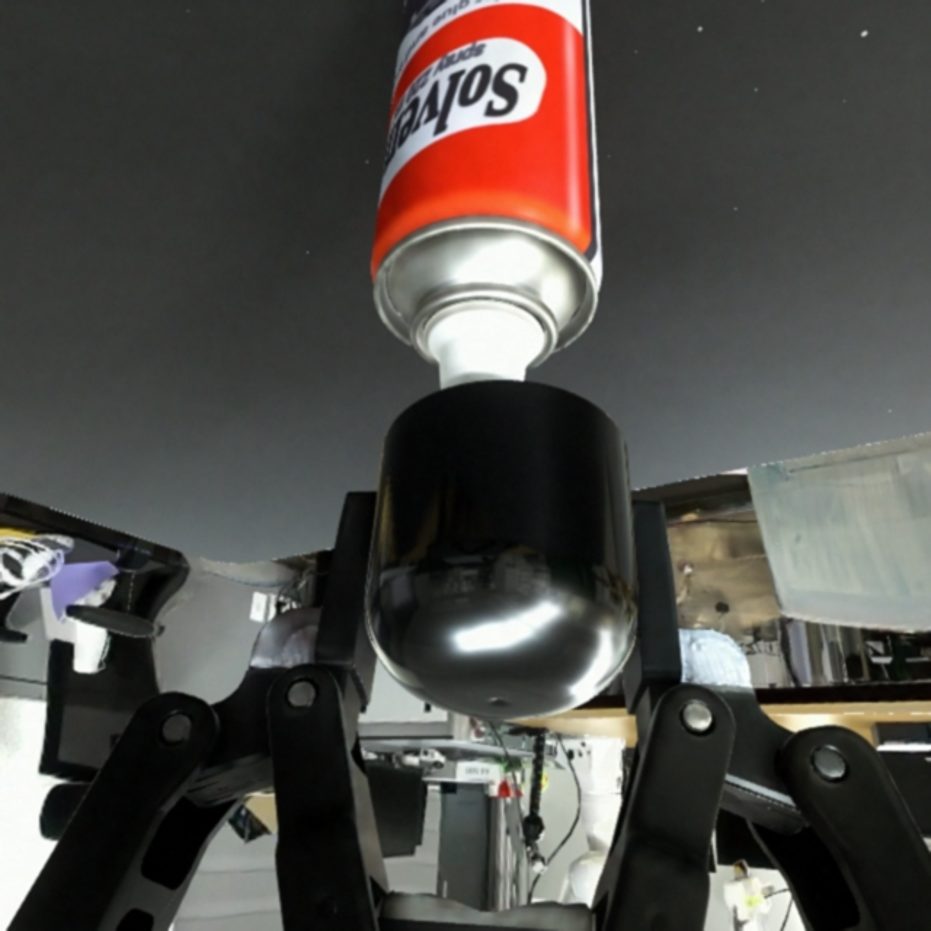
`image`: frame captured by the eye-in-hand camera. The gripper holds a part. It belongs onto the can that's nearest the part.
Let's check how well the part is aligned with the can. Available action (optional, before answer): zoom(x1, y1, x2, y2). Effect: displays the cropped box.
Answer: zoom(140, 200, 680, 740)
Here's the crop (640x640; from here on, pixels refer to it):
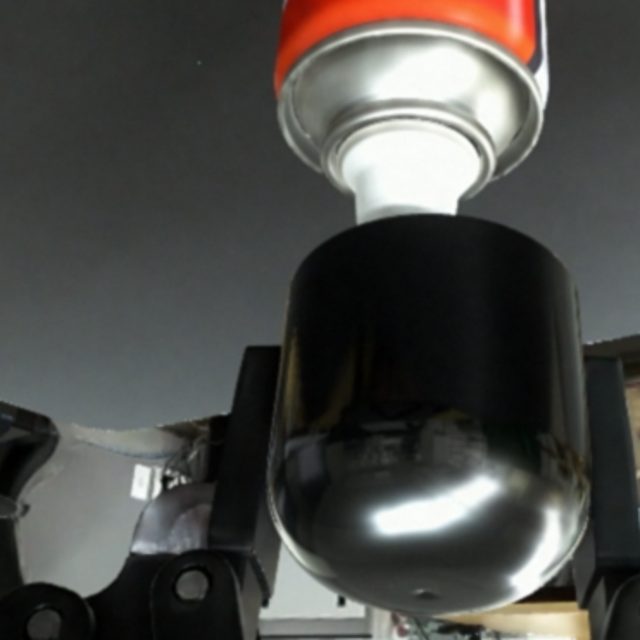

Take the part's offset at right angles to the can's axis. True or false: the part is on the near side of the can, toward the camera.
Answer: False

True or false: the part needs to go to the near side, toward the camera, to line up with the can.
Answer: True

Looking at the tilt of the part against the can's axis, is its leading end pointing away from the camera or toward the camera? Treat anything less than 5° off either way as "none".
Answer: Away

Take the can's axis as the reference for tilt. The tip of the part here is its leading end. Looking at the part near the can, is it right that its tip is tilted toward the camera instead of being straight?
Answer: No

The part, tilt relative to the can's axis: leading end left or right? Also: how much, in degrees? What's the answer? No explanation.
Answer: 0°

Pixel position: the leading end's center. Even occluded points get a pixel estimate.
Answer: [431, 311]

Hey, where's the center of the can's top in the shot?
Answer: [404, 229]

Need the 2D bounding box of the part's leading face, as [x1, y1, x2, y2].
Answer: [288, 212, 577, 388]

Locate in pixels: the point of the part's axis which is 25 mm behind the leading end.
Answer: [429, 431]

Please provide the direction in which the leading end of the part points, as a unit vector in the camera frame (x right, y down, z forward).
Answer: [0.05, -0.80, 0.60]

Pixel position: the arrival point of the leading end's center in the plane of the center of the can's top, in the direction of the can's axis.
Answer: [432, 259]

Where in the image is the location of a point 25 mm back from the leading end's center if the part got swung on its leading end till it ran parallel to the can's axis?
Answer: [428, 442]
